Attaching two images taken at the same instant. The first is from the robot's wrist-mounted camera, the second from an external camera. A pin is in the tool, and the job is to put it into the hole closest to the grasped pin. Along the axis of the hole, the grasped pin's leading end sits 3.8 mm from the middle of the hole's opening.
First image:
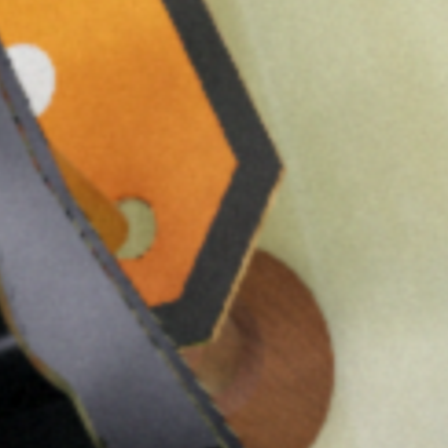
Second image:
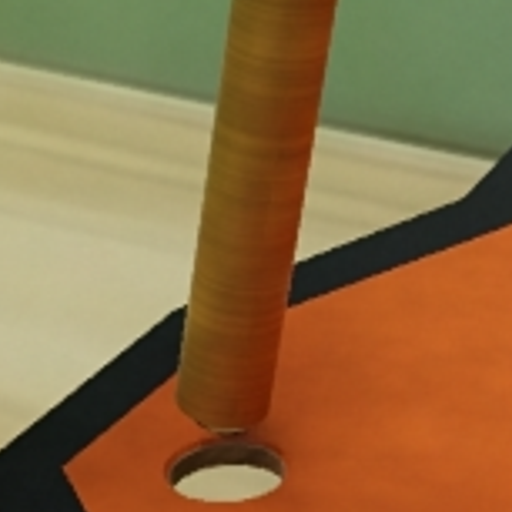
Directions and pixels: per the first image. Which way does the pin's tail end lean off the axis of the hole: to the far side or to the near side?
far side
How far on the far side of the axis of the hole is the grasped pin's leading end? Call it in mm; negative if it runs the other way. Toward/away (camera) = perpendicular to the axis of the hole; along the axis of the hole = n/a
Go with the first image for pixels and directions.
0.4
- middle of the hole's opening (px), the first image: [127, 227]
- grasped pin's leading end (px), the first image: [110, 235]
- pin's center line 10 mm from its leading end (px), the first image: [82, 209]
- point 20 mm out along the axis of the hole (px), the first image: [77, 200]
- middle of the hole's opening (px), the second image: [227, 468]
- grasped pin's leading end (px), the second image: [220, 415]
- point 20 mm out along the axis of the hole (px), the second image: [211, 253]
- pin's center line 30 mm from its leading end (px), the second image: [268, 101]
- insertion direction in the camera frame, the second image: [0.06, 0.90, 0.44]
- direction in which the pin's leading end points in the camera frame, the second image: [-0.12, 0.84, 0.52]
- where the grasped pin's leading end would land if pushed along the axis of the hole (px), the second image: [222, 454]
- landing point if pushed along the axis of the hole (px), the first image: [119, 240]
